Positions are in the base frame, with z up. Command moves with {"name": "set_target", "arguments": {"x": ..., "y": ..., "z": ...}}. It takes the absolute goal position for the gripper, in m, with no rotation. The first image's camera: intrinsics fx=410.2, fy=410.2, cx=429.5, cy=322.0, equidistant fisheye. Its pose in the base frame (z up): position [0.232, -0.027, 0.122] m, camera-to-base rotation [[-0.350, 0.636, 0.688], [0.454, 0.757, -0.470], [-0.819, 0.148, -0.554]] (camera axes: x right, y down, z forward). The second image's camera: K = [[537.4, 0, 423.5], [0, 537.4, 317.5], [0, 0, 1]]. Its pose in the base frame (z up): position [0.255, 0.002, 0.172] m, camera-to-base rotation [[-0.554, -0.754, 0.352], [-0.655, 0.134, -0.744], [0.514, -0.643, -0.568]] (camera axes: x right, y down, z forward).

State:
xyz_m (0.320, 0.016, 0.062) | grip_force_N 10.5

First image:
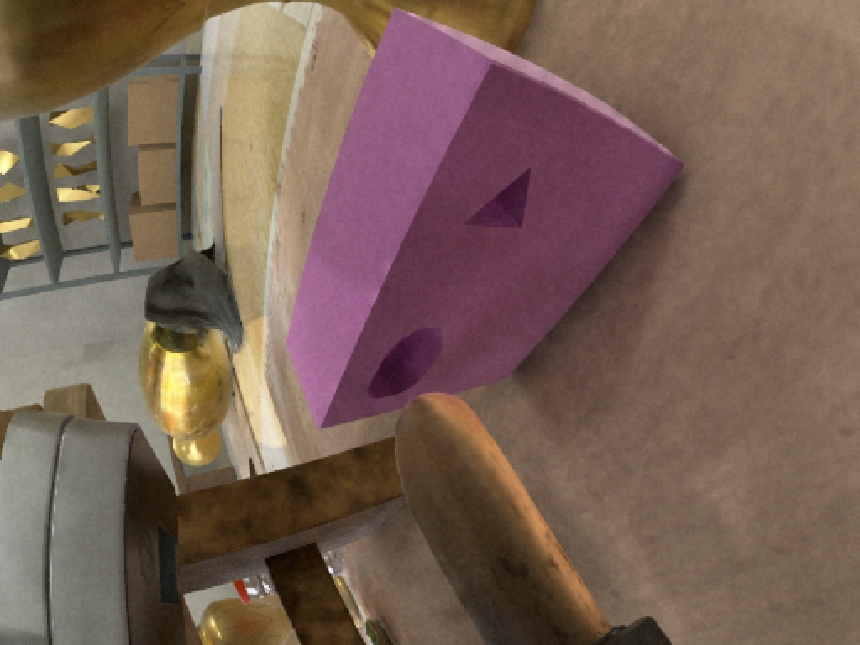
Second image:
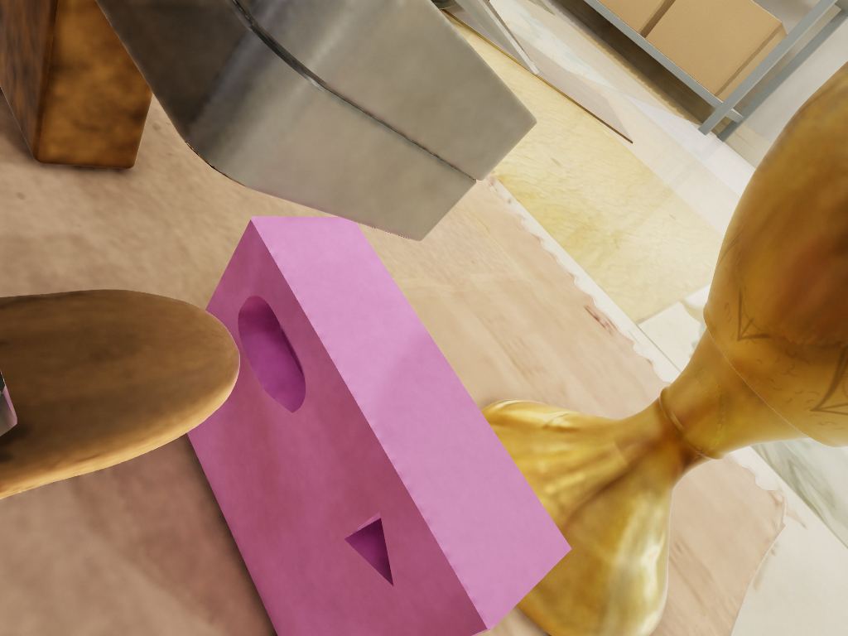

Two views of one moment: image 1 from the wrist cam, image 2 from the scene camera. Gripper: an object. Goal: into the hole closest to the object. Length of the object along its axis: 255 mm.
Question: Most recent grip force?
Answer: 10.5 N
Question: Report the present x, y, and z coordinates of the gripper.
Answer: (0.320, 0.016, 0.062)
